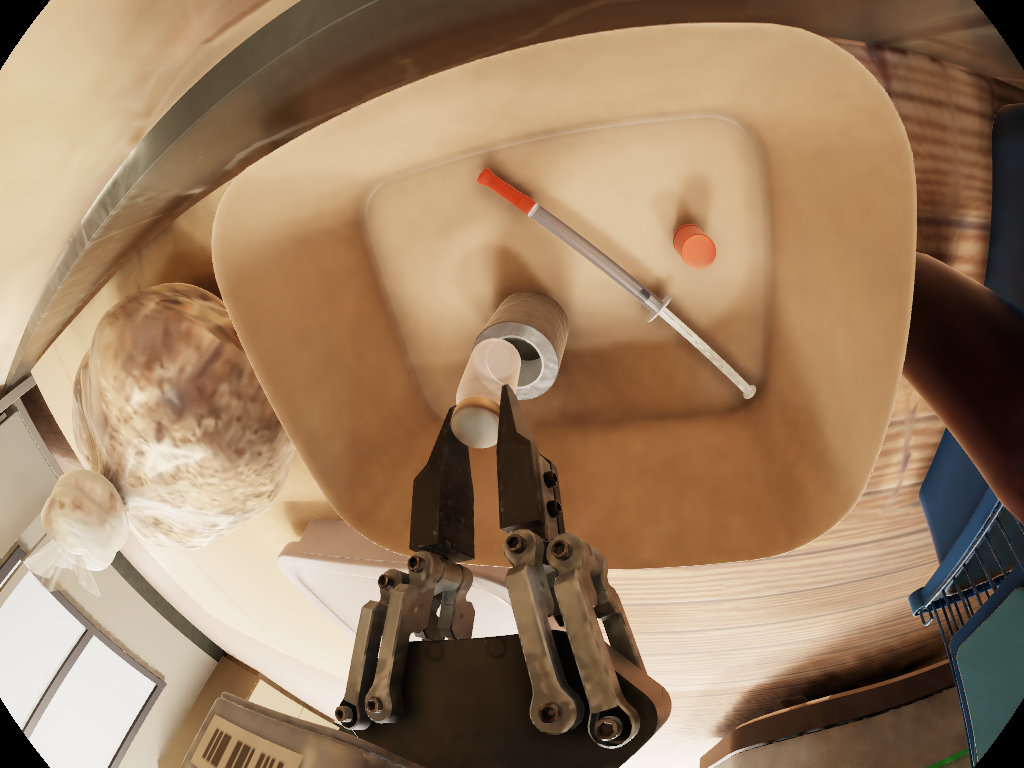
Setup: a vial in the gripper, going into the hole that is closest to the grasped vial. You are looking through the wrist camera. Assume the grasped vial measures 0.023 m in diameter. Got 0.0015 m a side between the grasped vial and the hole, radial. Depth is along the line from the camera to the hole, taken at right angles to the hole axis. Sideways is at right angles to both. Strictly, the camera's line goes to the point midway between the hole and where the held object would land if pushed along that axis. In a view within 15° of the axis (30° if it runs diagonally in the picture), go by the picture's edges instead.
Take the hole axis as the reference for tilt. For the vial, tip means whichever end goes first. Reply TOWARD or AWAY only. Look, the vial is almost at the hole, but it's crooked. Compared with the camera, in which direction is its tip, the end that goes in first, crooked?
AWAY
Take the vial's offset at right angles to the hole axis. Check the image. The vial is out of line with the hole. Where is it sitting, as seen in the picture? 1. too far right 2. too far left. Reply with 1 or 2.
2
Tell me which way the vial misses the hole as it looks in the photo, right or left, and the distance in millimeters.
Left, 8 millimeters
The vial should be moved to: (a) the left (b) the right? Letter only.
b
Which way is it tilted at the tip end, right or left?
left
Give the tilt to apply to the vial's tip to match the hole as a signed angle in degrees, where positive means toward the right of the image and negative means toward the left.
+6°
